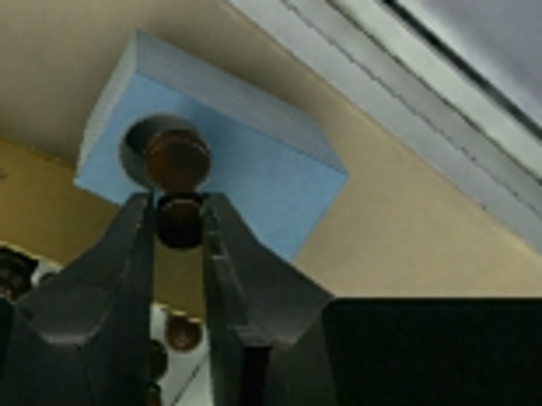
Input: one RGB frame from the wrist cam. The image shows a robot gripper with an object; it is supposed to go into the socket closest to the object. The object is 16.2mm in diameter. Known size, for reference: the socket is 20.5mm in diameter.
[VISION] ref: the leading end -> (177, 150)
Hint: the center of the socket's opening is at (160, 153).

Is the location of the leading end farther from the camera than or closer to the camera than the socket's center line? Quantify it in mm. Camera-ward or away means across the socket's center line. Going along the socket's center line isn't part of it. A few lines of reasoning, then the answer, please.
Leading end at (177, 150), socket at (160, 153)
Gap along the axis ≈ 3.4 mm
Pushed straight in, it lands at (176, 145)
Its miss has a component of 7.5 px closer to the camera
Scale that way ≈ 3.67 px/mm
Offset = 7.5 / 3.67 = 2.0 mm
So: closer, 2.0 mm
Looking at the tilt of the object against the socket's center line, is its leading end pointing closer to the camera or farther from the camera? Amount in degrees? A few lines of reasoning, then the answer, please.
If it were straight, the object would be seen about 25° from end-on
It's seen about 43° from end-on
Its back end leans 43 - 25 = 18° farther from the camera, so its leading end points closer to the camera
So: closer, 18°
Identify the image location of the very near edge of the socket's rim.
(157, 115)
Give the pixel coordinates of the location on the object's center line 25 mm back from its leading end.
(182, 231)
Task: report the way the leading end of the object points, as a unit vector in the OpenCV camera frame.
[-0.05, -0.63, 0.77]
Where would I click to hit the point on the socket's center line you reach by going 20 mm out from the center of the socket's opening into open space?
(162, 192)
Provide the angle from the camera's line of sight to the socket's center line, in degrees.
25°
